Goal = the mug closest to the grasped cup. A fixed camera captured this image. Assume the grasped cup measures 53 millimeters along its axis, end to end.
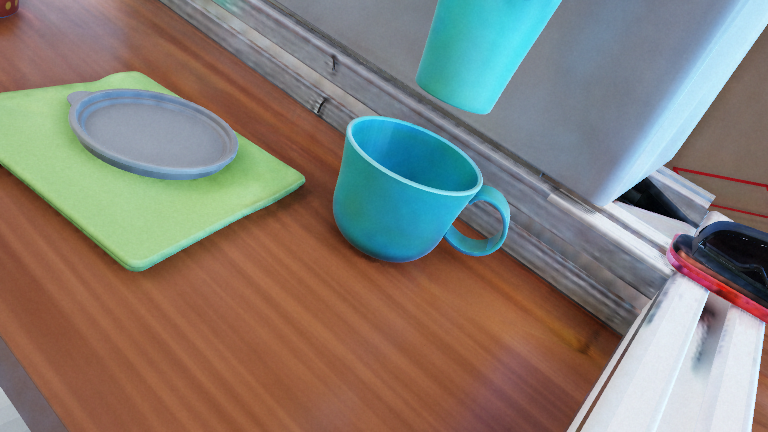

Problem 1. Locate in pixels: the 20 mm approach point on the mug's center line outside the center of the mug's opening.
(436, 106)
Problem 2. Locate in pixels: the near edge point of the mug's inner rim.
(404, 177)
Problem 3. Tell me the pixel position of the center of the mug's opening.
(416, 151)
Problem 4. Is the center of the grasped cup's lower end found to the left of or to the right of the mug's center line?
right
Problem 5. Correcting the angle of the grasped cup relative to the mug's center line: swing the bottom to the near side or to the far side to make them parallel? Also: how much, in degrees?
3° to the far side
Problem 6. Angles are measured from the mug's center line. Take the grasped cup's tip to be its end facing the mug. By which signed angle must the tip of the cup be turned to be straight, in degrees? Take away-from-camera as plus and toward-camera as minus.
+3°
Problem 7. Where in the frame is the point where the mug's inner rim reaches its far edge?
(426, 130)
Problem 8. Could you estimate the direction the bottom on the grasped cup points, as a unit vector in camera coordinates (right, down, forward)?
[-0.36, 0.82, 0.44]
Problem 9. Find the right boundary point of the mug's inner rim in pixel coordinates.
(479, 179)
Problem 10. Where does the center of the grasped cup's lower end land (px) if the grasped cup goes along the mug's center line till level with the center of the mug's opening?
(422, 160)
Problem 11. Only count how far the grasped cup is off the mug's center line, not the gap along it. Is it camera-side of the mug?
Yes.
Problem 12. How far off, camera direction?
6 mm too close to the camera.
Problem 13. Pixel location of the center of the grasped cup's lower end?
(451, 96)
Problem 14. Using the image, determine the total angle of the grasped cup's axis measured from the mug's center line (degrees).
3
